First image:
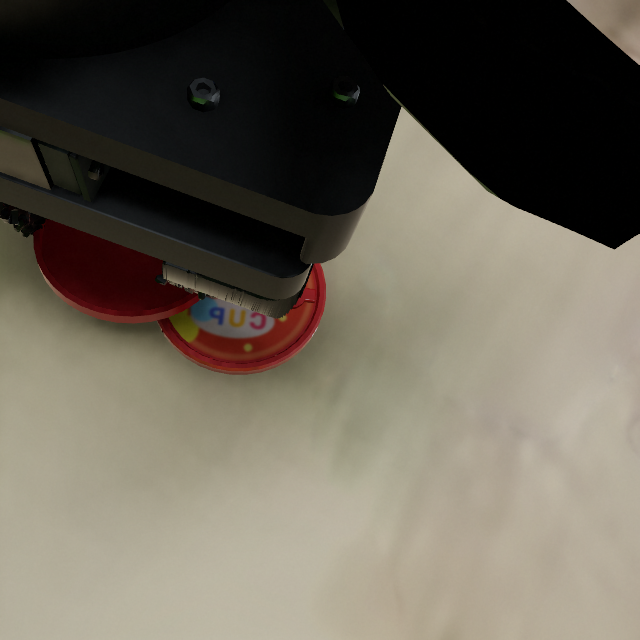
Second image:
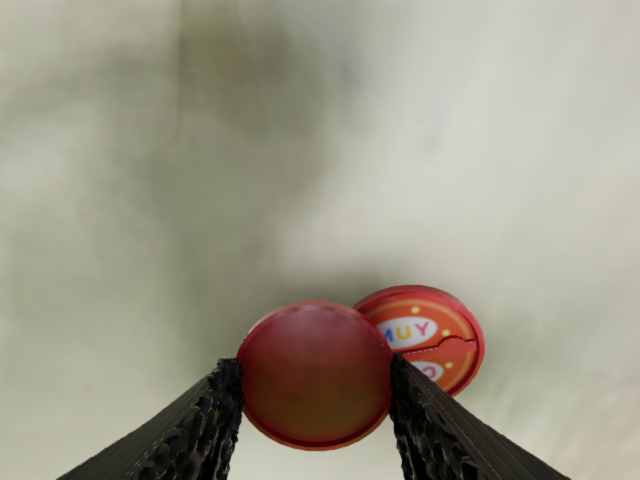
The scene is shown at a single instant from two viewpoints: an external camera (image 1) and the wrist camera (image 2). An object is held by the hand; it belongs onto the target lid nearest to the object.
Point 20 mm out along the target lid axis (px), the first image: (241,255)
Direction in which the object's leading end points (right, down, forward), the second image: [0.02, -0.20, 0.98]
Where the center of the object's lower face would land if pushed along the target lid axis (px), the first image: (137,253)
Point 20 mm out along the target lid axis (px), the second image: (426,411)
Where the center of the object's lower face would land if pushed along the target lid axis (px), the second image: (316,358)
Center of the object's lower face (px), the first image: (134,244)
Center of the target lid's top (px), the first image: (240,286)
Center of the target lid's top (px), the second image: (408,357)

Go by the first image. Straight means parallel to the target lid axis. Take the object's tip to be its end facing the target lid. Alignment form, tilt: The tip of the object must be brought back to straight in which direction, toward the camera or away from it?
The tip must be brought back 8° away from the camera.

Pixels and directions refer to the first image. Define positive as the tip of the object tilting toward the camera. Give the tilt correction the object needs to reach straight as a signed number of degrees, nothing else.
-8

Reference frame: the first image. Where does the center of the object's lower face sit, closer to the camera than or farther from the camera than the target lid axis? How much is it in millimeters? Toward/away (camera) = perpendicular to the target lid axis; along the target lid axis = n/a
Farther, 14.0 mm

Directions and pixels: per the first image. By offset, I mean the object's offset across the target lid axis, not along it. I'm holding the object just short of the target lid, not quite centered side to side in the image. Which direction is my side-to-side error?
Leftward.

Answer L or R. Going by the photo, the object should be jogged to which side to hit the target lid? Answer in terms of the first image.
R
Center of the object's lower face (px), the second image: (315,373)
